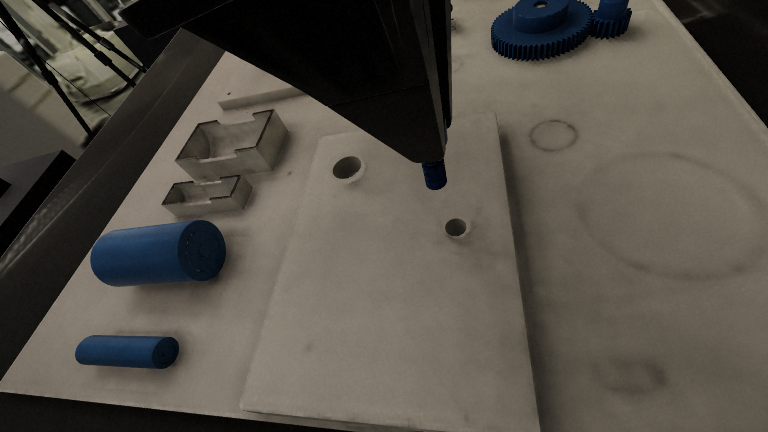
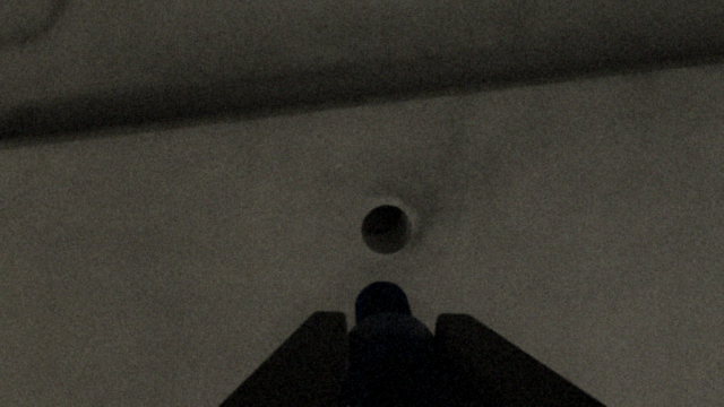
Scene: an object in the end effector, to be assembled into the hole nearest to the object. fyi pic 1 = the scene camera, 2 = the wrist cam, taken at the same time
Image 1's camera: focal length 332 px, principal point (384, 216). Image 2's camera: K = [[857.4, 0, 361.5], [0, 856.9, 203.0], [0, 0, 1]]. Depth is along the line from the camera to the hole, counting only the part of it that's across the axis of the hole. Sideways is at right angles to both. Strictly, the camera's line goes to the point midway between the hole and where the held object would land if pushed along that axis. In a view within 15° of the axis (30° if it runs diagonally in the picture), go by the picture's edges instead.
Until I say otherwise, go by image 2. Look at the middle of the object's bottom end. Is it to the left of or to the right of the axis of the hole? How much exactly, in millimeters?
Left, 5 mm

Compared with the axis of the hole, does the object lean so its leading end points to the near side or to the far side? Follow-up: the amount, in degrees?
Far side, 2°

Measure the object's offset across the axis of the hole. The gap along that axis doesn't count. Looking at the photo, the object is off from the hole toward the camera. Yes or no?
No

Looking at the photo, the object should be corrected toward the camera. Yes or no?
Yes

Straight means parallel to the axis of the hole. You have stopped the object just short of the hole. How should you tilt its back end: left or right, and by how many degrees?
Right, 3°

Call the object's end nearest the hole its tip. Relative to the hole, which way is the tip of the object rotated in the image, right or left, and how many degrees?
Right, 3 degrees
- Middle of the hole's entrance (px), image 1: (455, 227)
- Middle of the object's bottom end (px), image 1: (436, 182)
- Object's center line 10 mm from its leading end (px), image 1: (433, 163)
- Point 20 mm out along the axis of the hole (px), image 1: (450, 199)
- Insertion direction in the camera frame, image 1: [0.27, 0.57, 0.78]
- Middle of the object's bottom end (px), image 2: (381, 305)
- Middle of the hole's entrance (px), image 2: (386, 229)
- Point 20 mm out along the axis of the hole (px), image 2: (401, 262)
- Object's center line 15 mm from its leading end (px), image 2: (387, 342)
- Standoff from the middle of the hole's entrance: 26 mm
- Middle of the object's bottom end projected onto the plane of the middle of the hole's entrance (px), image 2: (366, 257)
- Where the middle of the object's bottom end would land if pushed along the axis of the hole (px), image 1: (444, 219)
